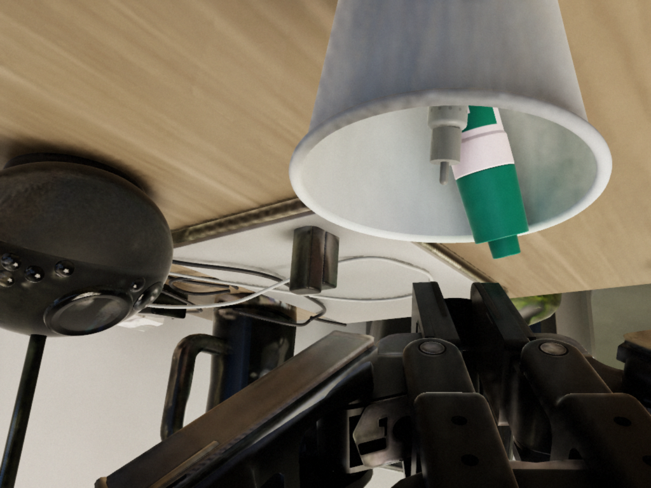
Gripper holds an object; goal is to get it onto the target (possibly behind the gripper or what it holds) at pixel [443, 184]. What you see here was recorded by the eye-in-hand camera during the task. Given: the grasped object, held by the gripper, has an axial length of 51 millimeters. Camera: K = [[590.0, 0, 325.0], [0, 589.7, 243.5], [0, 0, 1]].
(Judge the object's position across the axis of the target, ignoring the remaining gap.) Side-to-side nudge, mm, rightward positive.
-1.8 mm
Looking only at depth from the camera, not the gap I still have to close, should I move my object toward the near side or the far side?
Toward the near side.
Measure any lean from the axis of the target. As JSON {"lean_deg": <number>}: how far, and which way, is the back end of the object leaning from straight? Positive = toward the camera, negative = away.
{"lean_deg": -2}
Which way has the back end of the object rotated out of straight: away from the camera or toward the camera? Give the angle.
Away from the camera, 2°
